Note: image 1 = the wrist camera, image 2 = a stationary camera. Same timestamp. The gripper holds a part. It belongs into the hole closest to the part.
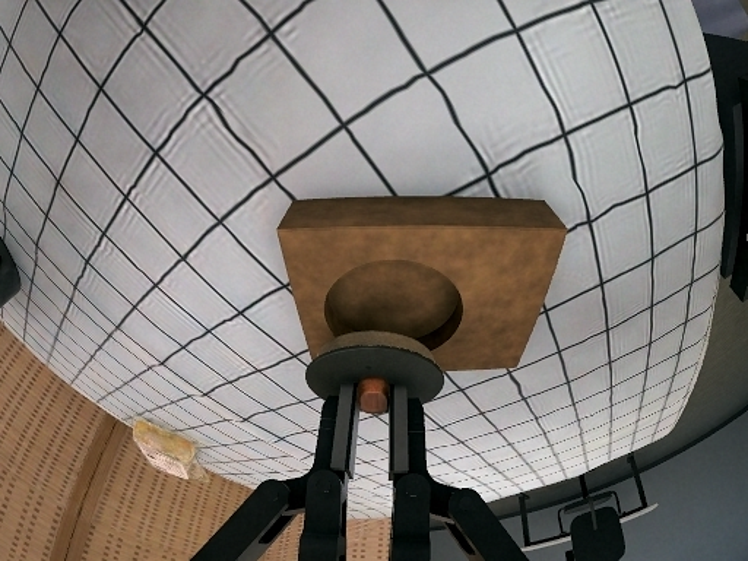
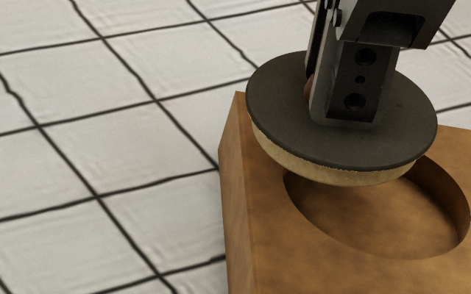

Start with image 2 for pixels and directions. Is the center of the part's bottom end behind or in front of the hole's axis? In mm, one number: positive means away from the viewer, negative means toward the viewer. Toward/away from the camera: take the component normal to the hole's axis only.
2.2
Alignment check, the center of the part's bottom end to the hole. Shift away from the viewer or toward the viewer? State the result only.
Toward
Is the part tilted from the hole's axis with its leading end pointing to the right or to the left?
Right
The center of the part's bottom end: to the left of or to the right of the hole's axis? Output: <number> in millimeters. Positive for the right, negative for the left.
-18.6
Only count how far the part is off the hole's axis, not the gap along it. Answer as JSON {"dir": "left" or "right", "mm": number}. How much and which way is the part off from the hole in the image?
{"dir": "left", "mm": 18.6}
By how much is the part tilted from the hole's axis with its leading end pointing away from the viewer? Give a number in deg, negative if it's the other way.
2
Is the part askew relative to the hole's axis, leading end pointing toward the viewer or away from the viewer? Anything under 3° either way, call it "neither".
neither
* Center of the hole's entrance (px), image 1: [393, 316]
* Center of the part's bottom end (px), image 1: [375, 364]
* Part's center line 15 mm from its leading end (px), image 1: [374, 394]
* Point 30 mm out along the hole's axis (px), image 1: [393, 372]
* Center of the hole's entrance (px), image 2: [377, 192]
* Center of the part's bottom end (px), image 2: [335, 134]
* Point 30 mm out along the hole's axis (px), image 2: [406, 117]
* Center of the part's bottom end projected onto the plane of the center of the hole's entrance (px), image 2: [323, 168]
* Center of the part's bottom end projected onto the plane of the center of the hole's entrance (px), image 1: [376, 341]
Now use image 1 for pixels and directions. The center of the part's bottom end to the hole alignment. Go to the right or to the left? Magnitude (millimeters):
7.3 mm right
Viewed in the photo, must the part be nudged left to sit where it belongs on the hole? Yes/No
No
